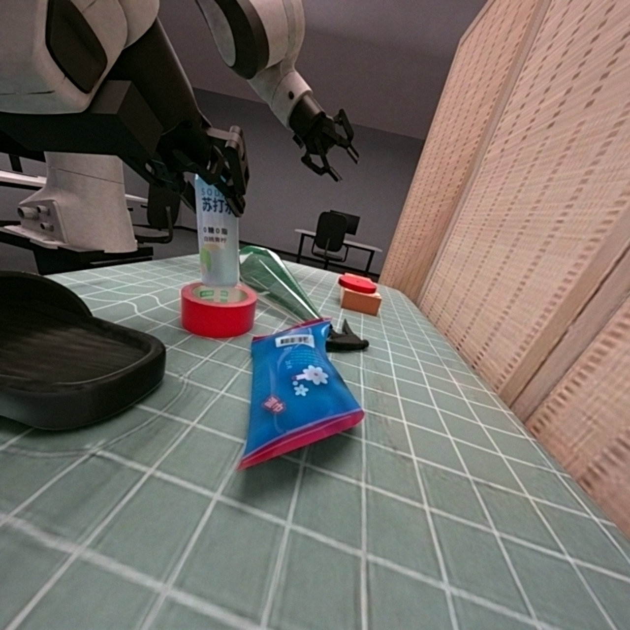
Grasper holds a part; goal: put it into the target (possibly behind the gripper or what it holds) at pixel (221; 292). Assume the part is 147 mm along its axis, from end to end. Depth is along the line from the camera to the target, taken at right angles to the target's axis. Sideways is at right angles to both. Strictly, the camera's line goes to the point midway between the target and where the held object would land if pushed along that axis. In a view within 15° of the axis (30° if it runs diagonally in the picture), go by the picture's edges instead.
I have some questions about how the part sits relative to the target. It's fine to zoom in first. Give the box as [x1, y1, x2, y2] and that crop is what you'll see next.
[140, 160, 330, 350]
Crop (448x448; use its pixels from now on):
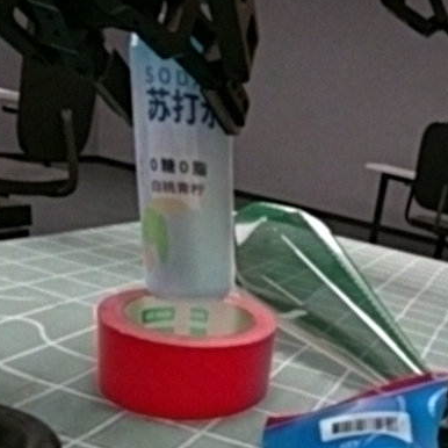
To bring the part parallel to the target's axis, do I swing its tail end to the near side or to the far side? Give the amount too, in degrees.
9.0° to the near side
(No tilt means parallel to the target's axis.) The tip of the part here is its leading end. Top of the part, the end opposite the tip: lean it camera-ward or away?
Camera-ward
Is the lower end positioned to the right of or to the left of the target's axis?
Left
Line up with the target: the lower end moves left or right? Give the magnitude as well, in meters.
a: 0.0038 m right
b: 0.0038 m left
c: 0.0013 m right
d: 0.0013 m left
c
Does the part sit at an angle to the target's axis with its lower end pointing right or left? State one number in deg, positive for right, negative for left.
5.3
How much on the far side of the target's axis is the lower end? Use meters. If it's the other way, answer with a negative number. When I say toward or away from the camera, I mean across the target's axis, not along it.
0.0128
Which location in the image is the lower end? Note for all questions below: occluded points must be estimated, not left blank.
(191, 297)
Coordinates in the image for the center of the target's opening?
(192, 313)
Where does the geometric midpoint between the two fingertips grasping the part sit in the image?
(187, 114)
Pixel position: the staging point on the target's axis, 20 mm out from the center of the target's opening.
(194, 282)
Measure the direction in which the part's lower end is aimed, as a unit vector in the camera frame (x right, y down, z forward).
[-0.08, 0.96, 0.27]
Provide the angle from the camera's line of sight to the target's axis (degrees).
70.0
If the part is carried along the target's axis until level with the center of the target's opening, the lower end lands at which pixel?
(190, 306)
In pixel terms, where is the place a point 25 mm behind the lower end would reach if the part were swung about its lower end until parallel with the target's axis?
(193, 258)
